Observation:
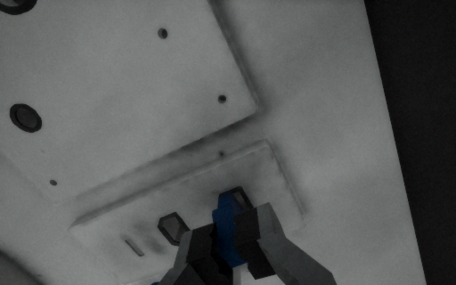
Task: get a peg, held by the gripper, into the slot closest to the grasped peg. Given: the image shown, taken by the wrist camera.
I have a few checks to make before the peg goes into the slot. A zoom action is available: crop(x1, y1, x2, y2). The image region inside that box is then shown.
crop(180, 160, 280, 260)
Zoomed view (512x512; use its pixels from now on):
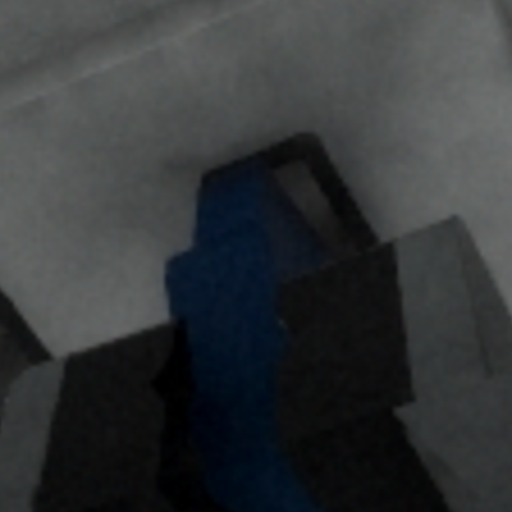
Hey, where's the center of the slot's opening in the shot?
(311, 248)
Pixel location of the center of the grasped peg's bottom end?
(280, 239)
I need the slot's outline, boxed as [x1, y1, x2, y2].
[228, 157, 390, 331]
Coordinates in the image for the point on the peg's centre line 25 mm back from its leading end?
(283, 480)
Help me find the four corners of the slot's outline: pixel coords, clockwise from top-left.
(228, 185), (303, 157), (390, 307), (319, 331)
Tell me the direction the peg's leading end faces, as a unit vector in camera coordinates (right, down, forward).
[0.02, -0.44, 0.90]
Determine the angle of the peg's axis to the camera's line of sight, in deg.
42°
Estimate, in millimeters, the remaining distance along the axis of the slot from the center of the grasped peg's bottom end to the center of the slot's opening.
1 mm
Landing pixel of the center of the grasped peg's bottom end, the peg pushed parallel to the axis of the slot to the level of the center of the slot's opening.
(281, 233)
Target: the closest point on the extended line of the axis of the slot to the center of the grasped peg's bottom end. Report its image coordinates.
(311, 254)
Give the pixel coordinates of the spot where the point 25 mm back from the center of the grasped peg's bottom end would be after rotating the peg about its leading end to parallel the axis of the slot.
(275, 475)
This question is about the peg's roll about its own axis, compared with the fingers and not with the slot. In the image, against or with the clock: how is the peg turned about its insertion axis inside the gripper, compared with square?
against the clock
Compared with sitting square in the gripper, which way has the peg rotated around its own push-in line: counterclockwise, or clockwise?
It has rotated counterclockwise, by 5 degrees.
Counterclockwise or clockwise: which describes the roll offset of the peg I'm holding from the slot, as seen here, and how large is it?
Counterclockwise, 4°.
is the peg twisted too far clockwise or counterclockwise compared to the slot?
counterclockwise
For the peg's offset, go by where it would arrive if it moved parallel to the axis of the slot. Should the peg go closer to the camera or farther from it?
Farther
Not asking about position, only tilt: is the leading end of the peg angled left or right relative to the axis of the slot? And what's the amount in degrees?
Left, 1°
